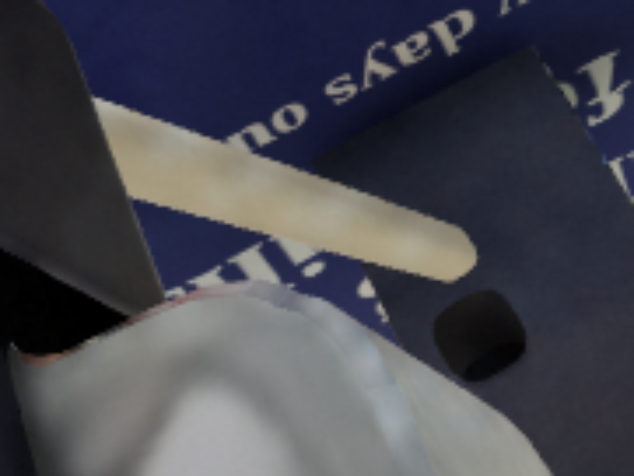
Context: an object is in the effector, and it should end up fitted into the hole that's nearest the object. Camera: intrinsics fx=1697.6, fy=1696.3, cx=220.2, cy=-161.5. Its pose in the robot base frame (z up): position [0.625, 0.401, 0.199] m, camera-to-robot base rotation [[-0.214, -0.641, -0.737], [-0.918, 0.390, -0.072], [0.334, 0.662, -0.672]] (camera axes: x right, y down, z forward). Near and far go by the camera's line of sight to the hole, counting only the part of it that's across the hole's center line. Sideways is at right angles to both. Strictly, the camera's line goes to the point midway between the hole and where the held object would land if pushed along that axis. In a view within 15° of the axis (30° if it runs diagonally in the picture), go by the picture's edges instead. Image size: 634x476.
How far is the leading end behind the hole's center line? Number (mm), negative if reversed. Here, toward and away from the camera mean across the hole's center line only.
1
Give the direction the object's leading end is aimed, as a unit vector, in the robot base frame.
[-0.92, -0.28, -0.28]
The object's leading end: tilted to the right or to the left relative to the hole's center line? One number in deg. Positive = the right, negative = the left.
10
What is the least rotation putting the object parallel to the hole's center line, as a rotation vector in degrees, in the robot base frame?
[-2, 16, -10]
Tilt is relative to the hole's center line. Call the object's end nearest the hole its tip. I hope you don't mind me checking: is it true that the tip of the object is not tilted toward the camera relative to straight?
Yes
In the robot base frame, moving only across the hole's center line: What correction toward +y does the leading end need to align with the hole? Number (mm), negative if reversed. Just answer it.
1
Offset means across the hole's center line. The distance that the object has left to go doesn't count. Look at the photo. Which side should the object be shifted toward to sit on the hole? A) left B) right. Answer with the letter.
A
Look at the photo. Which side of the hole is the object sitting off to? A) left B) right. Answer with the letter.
B
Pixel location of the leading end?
(451, 254)
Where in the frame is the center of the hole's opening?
(479, 335)
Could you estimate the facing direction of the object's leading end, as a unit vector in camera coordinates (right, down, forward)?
[0.36, 0.29, 0.89]
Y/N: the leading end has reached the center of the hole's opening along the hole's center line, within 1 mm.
No
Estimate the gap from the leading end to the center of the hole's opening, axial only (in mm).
20
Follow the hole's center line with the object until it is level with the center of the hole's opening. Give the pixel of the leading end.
(488, 324)
